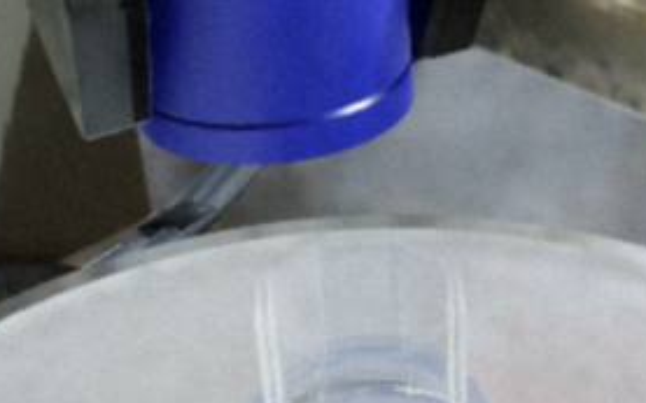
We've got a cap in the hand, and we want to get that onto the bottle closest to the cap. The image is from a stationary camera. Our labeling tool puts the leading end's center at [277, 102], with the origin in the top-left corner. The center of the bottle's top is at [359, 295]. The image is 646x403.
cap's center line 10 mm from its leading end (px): [265, 15]
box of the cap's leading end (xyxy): [140, 49, 413, 164]
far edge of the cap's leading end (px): [274, 50]
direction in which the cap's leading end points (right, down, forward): [0.06, 0.76, 0.64]
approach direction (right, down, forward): [0.03, 0.73, 0.68]
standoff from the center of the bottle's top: 18.4 mm
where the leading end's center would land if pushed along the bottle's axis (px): [292, 238]
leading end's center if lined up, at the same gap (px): [349, 154]
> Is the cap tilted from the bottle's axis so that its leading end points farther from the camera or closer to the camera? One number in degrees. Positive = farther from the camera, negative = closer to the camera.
-3
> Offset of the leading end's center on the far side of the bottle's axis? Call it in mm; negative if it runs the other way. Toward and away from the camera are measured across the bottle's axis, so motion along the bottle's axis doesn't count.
13.4
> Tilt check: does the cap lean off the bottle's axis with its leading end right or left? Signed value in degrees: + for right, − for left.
1
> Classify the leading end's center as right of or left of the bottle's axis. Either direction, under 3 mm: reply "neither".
left
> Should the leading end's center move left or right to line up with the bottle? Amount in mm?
right, 7.5 mm
